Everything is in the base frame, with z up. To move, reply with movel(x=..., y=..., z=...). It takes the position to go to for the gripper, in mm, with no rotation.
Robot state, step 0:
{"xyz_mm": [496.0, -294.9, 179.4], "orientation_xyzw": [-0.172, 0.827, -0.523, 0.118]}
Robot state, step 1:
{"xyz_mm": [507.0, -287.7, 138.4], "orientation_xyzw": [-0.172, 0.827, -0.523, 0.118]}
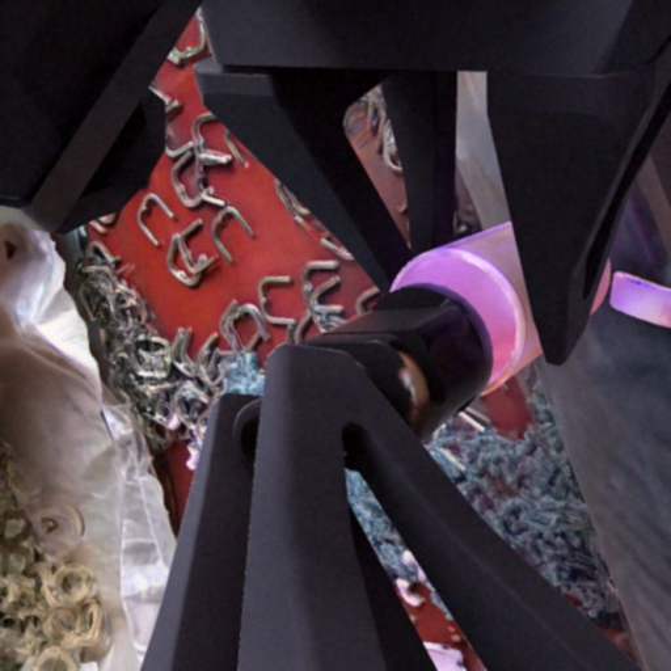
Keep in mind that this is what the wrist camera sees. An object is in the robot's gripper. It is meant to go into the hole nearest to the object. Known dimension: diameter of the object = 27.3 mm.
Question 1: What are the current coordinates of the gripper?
[507.0, -287.7, 138.4]
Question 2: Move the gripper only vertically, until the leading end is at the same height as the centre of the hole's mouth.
movel(x=507.0, y=-287.7, z=134.7)
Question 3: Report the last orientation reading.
[-0.172, 0.827, -0.523, 0.118]
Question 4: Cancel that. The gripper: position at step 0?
[496.0, -294.9, 179.4]
